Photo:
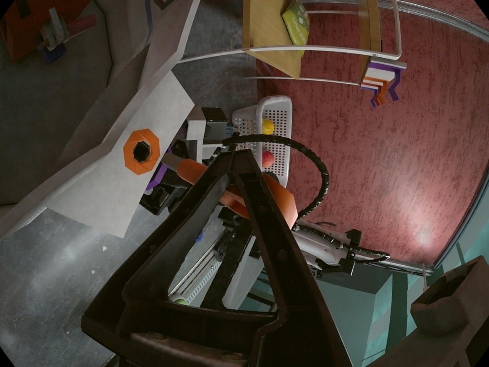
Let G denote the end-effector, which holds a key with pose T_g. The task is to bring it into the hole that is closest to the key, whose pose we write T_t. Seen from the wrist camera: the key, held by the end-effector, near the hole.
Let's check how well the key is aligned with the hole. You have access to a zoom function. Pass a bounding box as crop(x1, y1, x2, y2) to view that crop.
crop(130, 90, 230, 190)
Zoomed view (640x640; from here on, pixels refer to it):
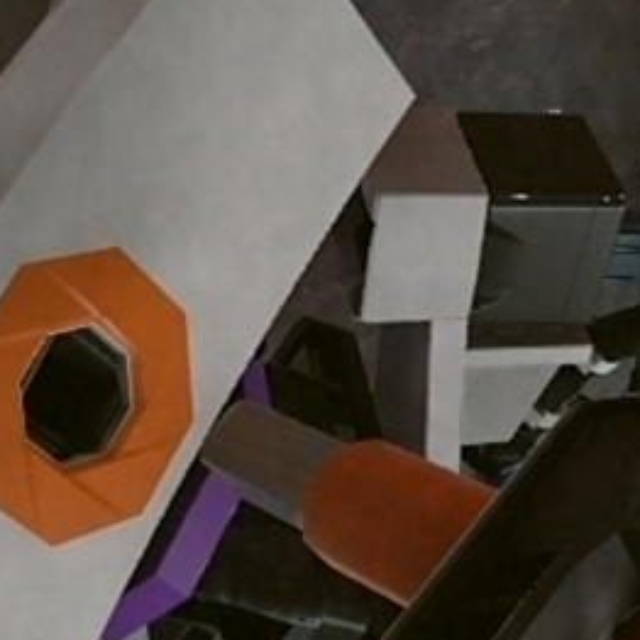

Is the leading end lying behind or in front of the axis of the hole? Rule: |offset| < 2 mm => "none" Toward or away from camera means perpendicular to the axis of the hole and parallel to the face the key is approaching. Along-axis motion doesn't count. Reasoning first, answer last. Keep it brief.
Leading end at [228, 441], hole at [82, 395]
Gap along the axis ≈ 18.2 mm
Pushed straight in, it lands at [131, 420]
Its miss has a component of 53.1 px away from the viewer
Scale that way ≈ 6.85 px/mm
Offset = 53.1 / 6.85 = 7.8 mm
So: behind

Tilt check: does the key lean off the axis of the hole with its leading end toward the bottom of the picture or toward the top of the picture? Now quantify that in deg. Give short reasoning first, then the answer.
Leading end at [228, 441]
50 mm back along its center line: [563, 603]
If it were straight, that would be at [615, 524]
The difference has a component of 87.0 px toward the bottom of the picture
At about 12.03 px/mm, that's 87.0 / 12.03 = 7.2 mm
Its back end leans asin(7.2 / 50) = 8° that way, so its leading end points toward the top of the picture
So: 8° up

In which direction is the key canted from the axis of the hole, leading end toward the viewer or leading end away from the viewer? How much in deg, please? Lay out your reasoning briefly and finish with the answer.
If it were straight, the key would be seen about 41° from end-on
It's seen about 37° from end-on
Its back end leans 41 - 37 = 4° toward the viewer, so its leading end points away from the viewer
So: 4° away
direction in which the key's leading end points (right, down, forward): [-0.80, -0.34, 0.50]
